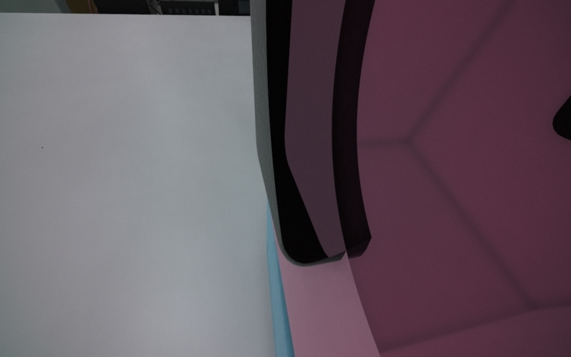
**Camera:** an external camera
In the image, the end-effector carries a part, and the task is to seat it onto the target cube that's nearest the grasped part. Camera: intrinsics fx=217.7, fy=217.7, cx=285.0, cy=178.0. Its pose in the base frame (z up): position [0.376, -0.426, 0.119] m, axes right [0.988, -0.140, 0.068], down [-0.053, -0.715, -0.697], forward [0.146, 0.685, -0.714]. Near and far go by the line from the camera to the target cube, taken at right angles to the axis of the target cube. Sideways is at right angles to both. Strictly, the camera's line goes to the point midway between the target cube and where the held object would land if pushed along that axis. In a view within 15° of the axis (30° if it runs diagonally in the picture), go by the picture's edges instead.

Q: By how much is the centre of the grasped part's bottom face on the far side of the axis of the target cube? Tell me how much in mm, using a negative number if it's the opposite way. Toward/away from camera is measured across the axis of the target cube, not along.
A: +2.9

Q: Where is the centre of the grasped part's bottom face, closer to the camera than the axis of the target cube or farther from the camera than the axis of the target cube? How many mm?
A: Farther, 2.9 mm

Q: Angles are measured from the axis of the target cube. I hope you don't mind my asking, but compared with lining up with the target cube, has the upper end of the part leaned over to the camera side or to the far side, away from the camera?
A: Camera side

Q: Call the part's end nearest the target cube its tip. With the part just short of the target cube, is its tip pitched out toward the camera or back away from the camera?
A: Back away from the camera

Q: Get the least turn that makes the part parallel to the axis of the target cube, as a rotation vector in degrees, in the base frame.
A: [-7, -1, 0]

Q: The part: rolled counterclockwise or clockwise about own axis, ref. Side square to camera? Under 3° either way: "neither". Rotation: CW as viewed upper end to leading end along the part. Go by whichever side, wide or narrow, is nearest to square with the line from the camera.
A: Clockwise

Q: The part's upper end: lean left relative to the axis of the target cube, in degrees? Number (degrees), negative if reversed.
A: -6

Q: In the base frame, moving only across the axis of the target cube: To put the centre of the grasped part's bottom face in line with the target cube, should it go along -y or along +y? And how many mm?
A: -y, 4.9 mm

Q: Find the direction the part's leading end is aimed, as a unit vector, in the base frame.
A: [-0.03, 0.12, -0.99]

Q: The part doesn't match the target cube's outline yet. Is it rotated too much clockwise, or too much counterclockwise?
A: It's rotated too much counterclockwise.

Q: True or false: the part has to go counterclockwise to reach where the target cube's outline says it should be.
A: False.

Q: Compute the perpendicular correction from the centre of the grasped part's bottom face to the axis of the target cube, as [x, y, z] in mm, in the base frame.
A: [0.5, -4.9, 0.0]

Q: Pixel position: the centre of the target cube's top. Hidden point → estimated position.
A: (373, 239)

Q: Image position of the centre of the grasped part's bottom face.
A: (372, 215)

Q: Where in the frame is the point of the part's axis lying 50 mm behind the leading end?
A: (548, 16)

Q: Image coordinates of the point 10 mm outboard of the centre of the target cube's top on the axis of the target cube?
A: (387, 221)

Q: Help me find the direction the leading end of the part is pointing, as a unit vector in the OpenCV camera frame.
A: [-0.11, 0.61, 0.78]

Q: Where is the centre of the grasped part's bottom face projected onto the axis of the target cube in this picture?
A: (381, 229)

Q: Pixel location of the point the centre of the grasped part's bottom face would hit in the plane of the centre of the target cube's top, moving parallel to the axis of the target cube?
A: (366, 225)
